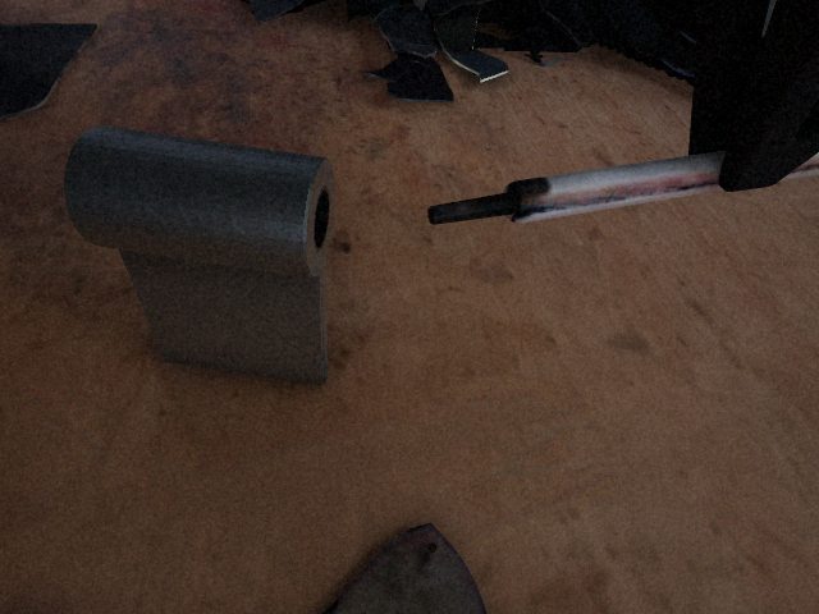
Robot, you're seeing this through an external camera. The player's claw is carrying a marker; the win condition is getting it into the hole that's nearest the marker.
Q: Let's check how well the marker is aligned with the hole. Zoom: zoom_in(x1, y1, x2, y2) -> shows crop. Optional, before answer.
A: zoom_in(210, 40, 510, 340)
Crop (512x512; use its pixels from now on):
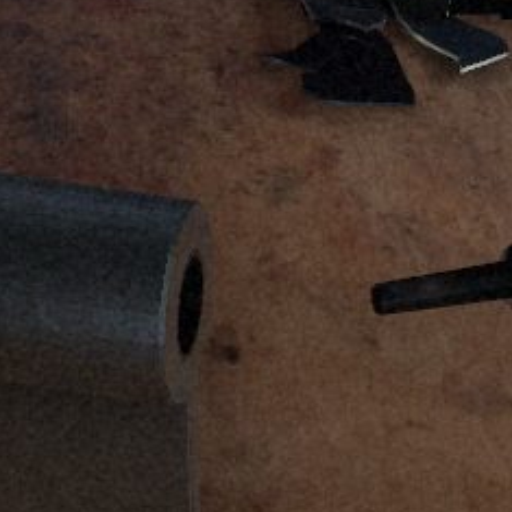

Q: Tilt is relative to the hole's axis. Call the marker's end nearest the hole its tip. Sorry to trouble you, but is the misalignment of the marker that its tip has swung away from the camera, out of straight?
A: No

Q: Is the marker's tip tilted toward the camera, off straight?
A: Yes.

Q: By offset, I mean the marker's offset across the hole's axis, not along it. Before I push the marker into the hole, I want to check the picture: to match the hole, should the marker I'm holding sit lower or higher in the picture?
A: lower

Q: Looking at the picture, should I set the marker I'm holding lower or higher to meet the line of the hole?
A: lower

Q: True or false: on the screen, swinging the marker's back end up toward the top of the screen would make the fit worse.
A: True

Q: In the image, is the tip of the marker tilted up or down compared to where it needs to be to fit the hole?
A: down

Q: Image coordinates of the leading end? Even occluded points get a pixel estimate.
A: [373, 300]

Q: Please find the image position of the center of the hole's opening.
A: [191, 305]

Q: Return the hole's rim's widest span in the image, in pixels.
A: 99 px

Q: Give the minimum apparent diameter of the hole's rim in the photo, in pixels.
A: 21 px

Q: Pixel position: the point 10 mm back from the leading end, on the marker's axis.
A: [448, 288]

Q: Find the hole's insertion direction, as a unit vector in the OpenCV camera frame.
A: [-0.99, -0.15, 0.02]

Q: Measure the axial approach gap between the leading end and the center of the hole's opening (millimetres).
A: 22 mm

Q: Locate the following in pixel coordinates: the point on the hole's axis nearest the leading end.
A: [368, 331]

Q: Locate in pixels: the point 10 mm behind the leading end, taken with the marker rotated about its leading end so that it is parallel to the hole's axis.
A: [453, 311]

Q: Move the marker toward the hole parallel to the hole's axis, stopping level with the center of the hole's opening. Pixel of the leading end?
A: [194, 274]
